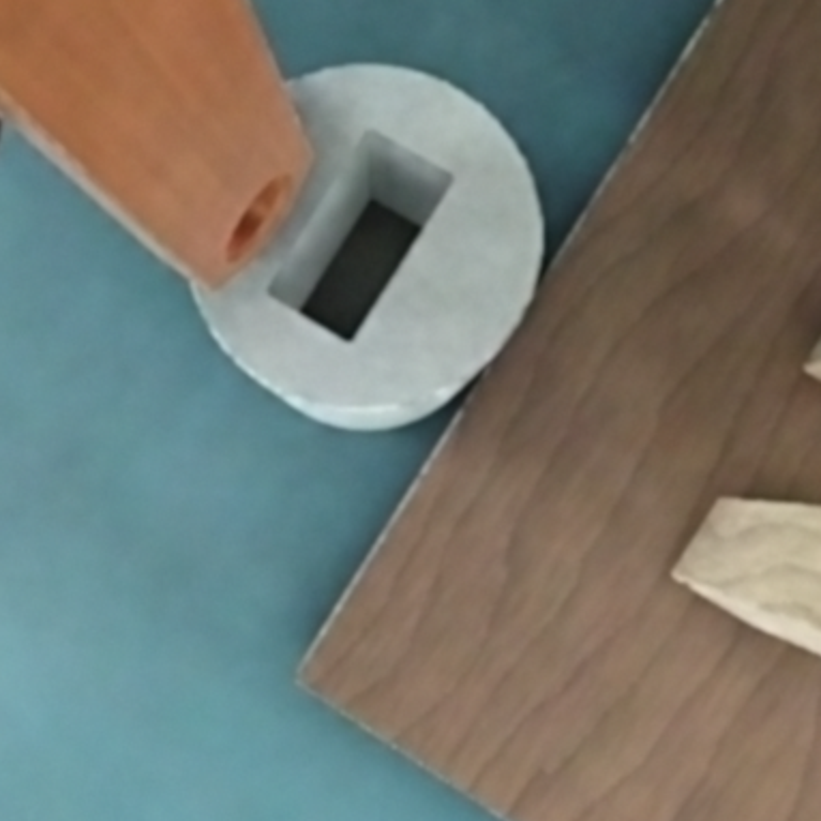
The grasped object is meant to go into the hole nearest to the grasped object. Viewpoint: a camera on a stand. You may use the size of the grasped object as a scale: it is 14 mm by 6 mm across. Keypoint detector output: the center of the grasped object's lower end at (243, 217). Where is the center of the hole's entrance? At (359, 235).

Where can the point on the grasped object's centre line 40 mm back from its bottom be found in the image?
(124, 50)

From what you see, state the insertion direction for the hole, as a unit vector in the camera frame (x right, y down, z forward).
[0.19, 0.08, 0.98]

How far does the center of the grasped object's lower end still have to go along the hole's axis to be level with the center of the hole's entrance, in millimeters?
Can't tell exactly from nearly end-on: roughly 0 to 9 mm. A side view would help.

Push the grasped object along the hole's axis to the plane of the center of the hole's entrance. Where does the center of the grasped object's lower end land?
(243, 218)

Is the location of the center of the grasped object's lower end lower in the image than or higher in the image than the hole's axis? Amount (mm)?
Higher, 2 mm

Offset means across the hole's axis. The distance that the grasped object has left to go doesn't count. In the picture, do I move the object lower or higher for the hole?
Move it lower in the picture.

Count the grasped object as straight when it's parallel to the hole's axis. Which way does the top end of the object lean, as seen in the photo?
Left

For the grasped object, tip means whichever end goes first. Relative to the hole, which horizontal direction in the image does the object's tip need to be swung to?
Left

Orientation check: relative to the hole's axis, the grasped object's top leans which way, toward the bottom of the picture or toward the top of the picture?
Up

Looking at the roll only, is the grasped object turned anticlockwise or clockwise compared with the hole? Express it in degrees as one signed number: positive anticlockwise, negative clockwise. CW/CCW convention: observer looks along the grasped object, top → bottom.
-4

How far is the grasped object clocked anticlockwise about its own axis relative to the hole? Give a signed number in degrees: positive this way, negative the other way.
-4
